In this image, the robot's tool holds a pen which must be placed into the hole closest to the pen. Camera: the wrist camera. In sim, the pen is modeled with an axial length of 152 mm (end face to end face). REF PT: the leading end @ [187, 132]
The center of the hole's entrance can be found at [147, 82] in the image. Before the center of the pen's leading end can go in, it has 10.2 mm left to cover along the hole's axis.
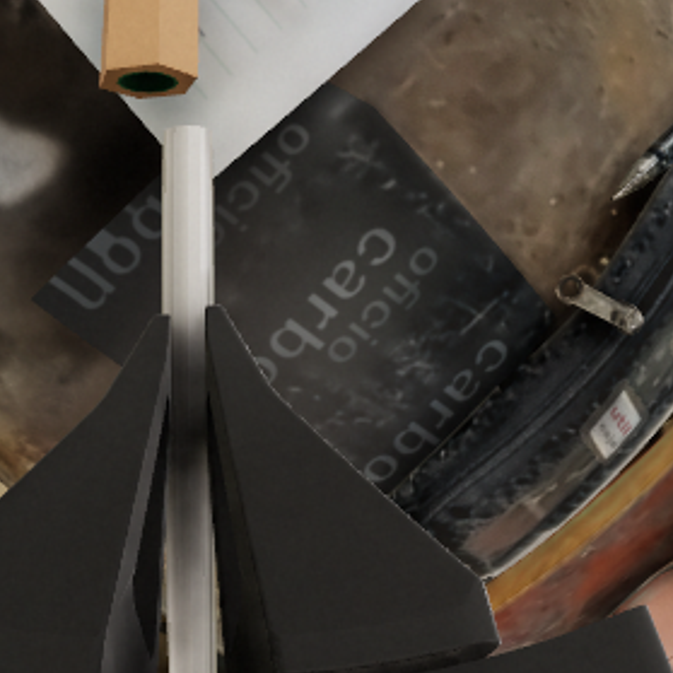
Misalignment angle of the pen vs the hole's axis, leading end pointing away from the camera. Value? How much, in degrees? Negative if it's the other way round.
0
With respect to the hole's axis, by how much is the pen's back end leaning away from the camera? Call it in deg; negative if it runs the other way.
0
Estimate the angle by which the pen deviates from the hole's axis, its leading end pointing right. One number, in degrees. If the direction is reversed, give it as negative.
0
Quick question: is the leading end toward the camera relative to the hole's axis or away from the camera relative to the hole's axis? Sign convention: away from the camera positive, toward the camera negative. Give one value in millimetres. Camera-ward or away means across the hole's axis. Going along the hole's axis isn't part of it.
1.9
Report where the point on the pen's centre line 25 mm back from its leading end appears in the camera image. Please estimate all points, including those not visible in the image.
[187, 254]
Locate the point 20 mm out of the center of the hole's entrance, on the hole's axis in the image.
[146, 177]
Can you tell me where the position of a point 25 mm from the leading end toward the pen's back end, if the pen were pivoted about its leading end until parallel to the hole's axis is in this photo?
[188, 254]
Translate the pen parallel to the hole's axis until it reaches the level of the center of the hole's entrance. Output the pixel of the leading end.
[187, 85]
